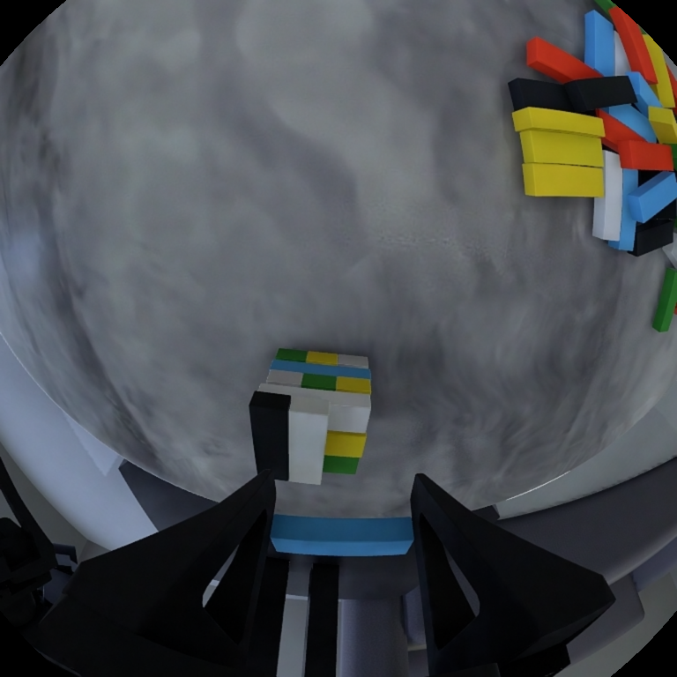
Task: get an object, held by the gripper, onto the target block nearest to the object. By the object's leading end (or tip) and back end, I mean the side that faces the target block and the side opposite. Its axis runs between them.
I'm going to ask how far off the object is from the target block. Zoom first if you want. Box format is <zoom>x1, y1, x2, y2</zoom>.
<zoom>250, 420, 430, 600</zoom>
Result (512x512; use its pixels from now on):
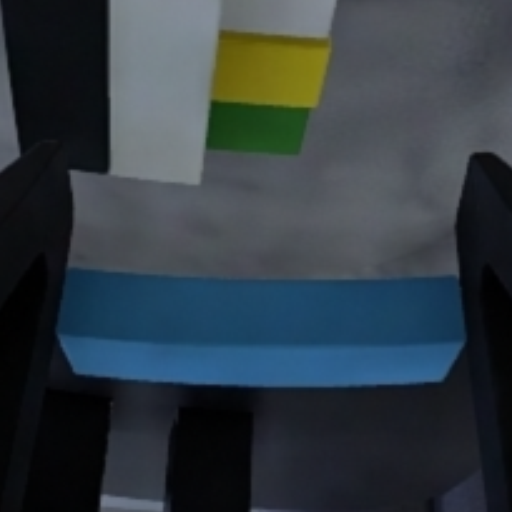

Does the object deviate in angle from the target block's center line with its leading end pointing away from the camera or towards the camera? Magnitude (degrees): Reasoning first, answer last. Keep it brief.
If it were straight, the object would be seen about 64° from end-on
It's seen about 65° from end-on
Its back end leans 65 - 64 = 1° away from the camera, so its leading end points towards the camera
Answer: towards, 1°

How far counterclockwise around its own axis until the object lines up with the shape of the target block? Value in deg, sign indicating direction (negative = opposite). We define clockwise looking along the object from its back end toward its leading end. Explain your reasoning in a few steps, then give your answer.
Across its leading end, its midline runs from [75, 290] to [447, 298]
Matched to the target block, that would run from [73, 285] to [444, 304]
So it's rolled about 4° counterclockwise
Answer: -4

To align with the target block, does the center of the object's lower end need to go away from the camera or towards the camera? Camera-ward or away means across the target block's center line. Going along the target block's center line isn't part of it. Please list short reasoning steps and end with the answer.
Leading end at [261, 302], target block at [267, 77]
Gap along the axis ≈ 44.6 mm
Pushed straight on, it lands at [265, 69]
Its miss has a component of 7.5 px towards the camera
Scale that way ≈ 3.76 px/mm
Offset = 7.5 / 3.76 = 2.0 mm
Answer: away

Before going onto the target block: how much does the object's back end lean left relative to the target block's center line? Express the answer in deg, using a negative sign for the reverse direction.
0

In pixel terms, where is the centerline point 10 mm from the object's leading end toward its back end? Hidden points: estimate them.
[260, 367]

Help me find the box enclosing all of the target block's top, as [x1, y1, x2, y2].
[207, 40, 332, 110]

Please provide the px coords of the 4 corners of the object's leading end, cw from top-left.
[66, 265], [458, 273], [437, 320], [83, 313]

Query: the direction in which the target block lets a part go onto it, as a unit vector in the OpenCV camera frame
[0.02, -0.47, 0.88]

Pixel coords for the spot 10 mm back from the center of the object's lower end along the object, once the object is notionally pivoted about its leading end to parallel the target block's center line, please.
[260, 366]
